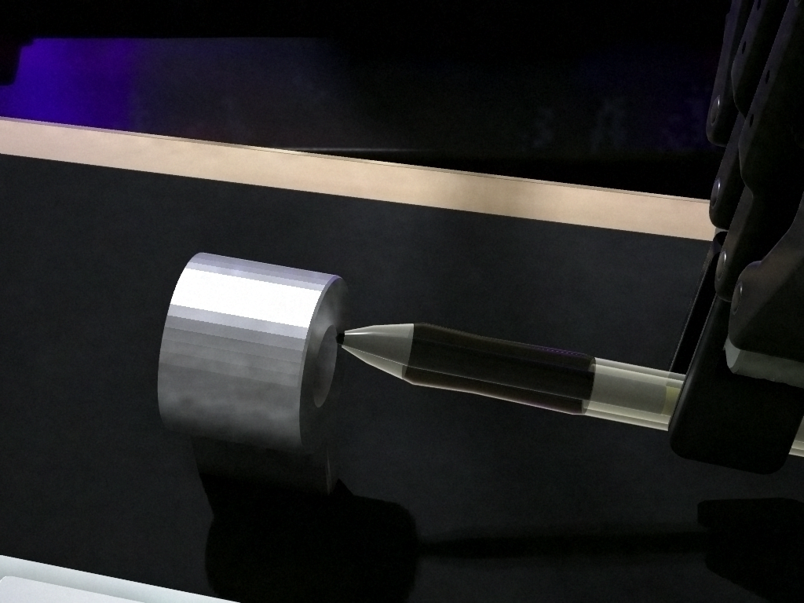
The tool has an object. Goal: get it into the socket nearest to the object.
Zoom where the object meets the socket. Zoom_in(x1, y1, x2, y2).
zoom_in(280, 170, 540, 430)
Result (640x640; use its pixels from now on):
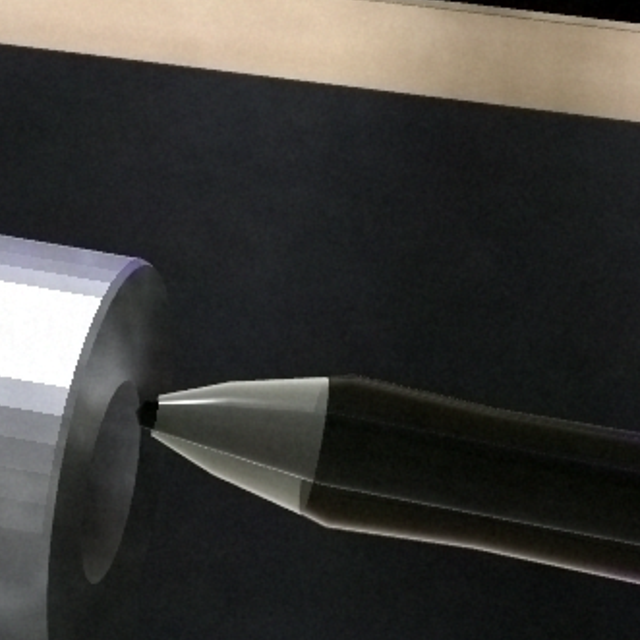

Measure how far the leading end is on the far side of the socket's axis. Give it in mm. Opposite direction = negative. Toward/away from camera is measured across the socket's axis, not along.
2.5

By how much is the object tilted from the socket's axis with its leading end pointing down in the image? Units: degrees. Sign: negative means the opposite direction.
-1

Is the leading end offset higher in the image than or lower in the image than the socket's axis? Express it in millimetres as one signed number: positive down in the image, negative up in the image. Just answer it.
-5.3

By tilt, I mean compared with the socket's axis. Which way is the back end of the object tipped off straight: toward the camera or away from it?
The back end is tipped away from the camera.

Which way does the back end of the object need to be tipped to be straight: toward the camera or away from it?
The back end needs to be tipped toward the camera.
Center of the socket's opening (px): (111, 481)
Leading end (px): (134, 412)
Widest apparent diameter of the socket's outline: 207 px
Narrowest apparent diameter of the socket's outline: 48 px
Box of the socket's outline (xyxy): [81, 380, 140, 583]
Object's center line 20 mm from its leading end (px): (399, 462)
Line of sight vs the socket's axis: 77°
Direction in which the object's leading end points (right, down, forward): [-0.98, -0.19, -0.09]

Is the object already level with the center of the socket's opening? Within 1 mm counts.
Yes
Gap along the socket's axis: 0.3 mm
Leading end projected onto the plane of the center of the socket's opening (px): (131, 412)
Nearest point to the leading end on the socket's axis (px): (114, 482)
